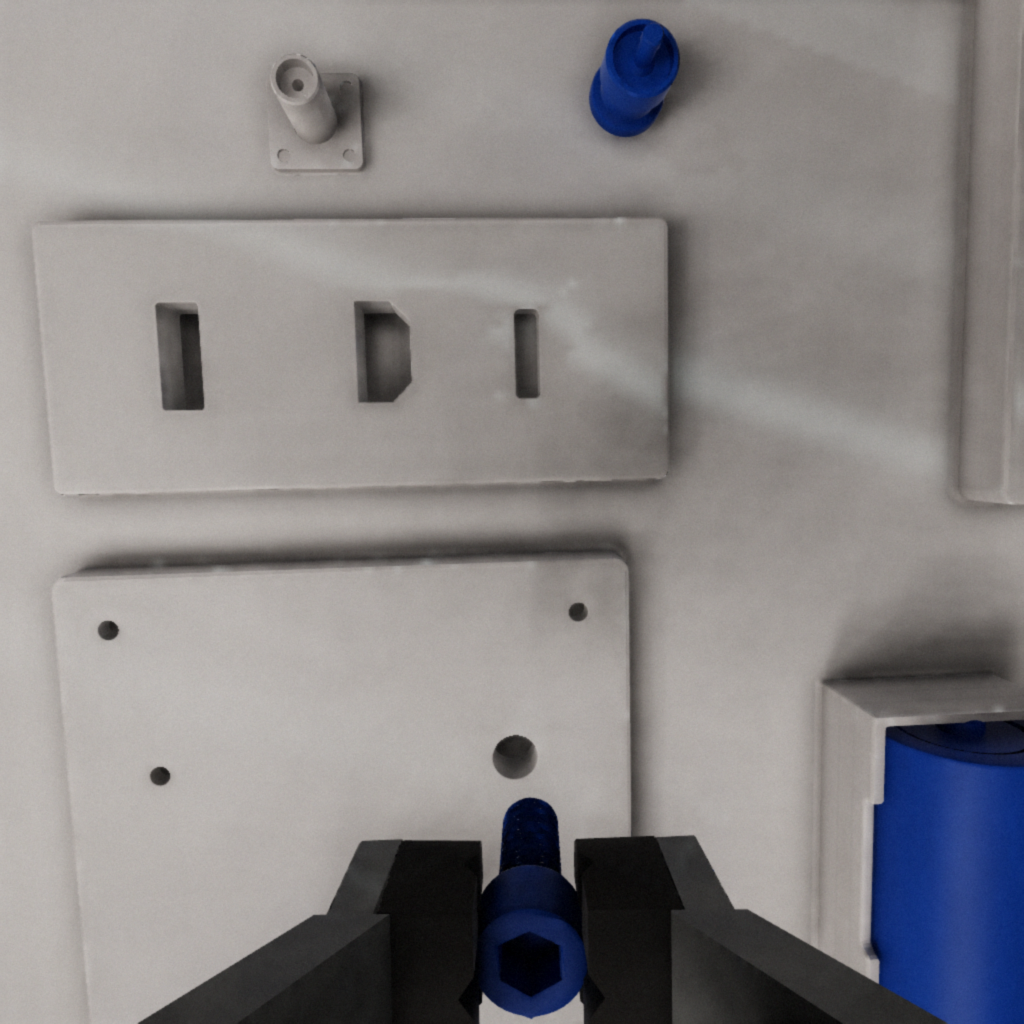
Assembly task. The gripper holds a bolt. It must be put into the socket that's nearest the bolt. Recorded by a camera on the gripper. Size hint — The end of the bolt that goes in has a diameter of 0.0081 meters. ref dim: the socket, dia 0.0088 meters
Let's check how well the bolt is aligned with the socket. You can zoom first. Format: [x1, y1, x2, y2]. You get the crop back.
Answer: [280, 520, 740, 980]
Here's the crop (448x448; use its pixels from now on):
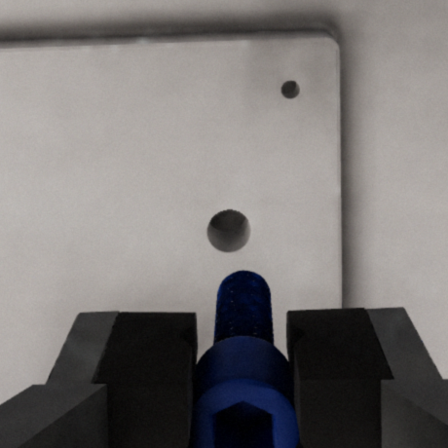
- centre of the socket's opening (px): [229, 231]
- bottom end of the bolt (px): [243, 293]
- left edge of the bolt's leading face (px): [217, 297]
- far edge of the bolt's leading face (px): [247, 319]
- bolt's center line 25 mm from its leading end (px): [243, 411]
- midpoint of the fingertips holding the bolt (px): [242, 358]
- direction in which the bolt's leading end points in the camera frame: [0.03, -0.09, 1.00]
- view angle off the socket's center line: 25.3°
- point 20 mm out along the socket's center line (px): [236, 282]
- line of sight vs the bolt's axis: 29.5°
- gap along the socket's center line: 34.9 mm
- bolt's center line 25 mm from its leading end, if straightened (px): [262, 411]
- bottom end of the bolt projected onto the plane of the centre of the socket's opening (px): [229, 201]

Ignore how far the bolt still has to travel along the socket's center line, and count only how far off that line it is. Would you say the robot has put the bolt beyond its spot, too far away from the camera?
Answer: No

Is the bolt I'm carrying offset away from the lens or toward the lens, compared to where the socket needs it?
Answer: It's offset toward the lens.

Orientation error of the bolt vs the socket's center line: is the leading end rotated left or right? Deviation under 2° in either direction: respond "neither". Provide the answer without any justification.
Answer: right

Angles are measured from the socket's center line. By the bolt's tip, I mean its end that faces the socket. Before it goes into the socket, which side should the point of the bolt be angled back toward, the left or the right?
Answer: It should be angled back toward the left.
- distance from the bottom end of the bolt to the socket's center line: 6.4 mm
